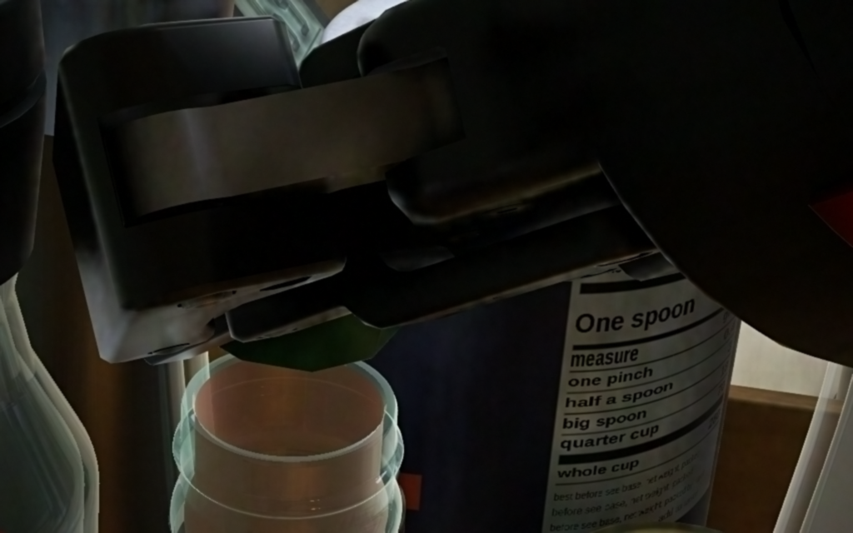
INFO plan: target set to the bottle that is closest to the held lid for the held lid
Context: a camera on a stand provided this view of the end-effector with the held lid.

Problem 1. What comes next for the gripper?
Swing the held lid's back end 11 deg left and 11 deg to the far side, pivoting on its bottom. Shift the held lid 2 mm right and 2 mm to the near side. Then guide it straight on.
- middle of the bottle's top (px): [290, 399]
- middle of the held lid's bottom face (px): [279, 279]
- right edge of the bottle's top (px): [398, 402]
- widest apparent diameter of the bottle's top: 217 px
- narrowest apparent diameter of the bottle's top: 120 px
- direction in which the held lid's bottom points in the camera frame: [-0.26, 0.74, 0.62]
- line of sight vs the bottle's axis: 56 deg
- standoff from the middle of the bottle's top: 21 mm
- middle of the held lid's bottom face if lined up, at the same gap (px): [293, 286]
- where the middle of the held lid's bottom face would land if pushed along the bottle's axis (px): [276, 392]
